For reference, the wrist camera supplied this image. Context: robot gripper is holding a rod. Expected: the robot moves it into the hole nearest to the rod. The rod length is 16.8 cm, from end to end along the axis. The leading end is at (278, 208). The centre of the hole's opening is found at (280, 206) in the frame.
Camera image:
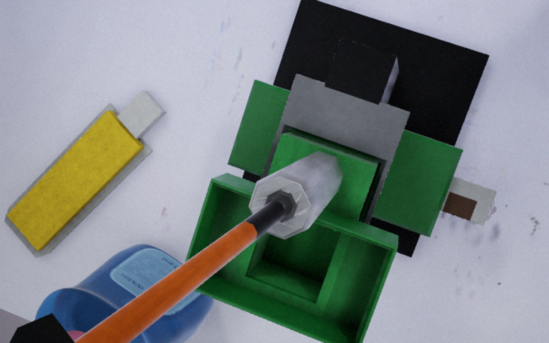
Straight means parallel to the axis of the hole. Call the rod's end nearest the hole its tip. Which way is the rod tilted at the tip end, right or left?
Right
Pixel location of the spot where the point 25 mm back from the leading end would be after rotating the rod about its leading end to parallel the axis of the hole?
(263, 220)
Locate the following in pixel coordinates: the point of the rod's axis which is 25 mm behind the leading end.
(250, 230)
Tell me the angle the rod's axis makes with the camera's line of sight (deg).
27.8
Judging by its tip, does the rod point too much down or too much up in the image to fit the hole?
up
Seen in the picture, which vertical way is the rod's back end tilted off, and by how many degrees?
Down, 7.8°
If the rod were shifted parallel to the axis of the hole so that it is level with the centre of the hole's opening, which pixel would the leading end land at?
(280, 207)
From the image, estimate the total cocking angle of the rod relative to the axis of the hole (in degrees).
13.3
